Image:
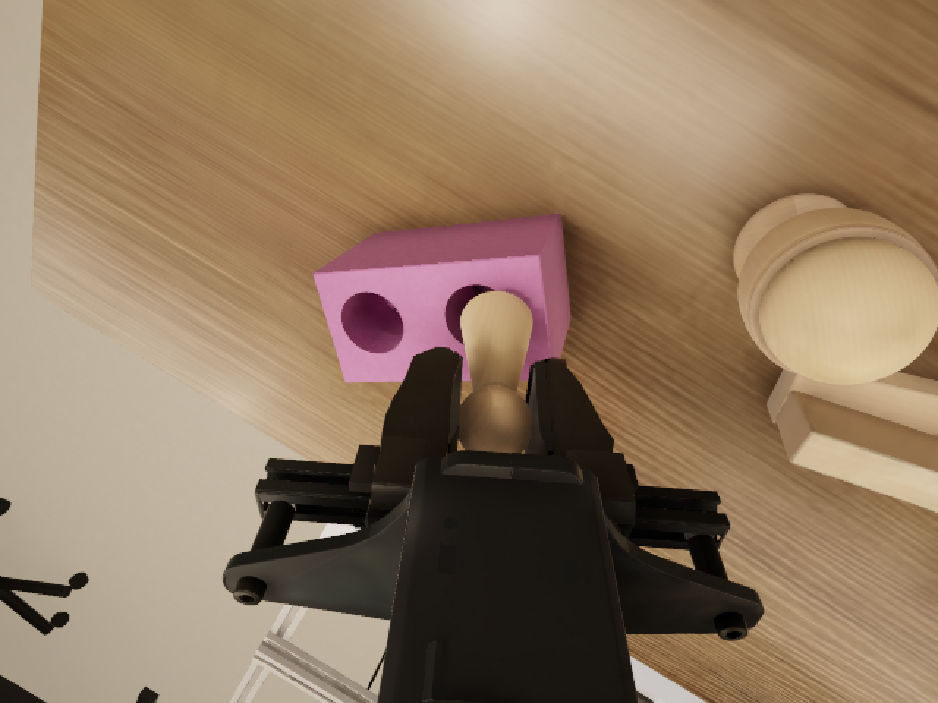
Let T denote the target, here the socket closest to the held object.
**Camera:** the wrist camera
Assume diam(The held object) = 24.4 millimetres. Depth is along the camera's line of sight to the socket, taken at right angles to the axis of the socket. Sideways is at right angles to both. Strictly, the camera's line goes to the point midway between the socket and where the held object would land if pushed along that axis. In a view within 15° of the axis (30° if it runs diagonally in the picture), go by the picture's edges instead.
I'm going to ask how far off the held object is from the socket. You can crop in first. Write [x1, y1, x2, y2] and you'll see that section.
[390, 260, 620, 490]
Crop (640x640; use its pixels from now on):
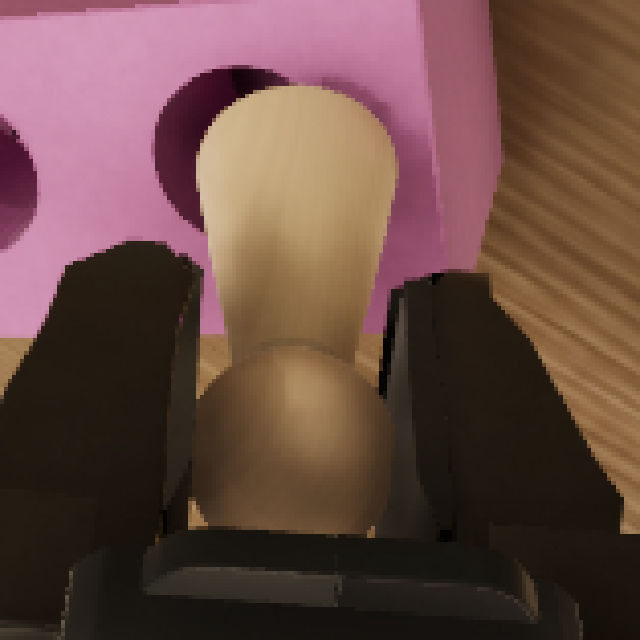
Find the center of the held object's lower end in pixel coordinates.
(296, 171)
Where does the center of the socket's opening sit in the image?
(248, 161)
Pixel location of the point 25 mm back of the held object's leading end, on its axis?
(294, 295)
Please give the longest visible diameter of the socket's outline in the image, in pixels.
201
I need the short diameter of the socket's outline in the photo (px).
176
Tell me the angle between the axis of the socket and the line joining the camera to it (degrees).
28.3
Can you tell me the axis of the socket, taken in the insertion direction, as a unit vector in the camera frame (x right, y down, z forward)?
[0.27, -0.45, 0.85]
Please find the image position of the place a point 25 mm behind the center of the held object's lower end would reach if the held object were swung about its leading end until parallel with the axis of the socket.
(244, 266)
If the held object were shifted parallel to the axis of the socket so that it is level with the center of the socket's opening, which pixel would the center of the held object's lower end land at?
(304, 157)
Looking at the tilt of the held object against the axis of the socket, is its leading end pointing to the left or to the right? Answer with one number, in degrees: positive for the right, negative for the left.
-14.4
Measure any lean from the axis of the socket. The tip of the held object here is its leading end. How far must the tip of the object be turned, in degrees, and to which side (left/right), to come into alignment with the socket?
14.4 degrees, right
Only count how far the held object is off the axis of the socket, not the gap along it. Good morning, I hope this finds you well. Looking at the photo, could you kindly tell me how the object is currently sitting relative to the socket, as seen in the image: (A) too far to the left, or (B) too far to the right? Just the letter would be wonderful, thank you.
B
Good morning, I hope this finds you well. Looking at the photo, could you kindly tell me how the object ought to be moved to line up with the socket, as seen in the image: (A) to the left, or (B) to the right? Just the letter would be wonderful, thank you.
A
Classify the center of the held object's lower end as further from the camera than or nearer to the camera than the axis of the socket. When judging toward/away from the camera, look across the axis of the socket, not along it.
nearer
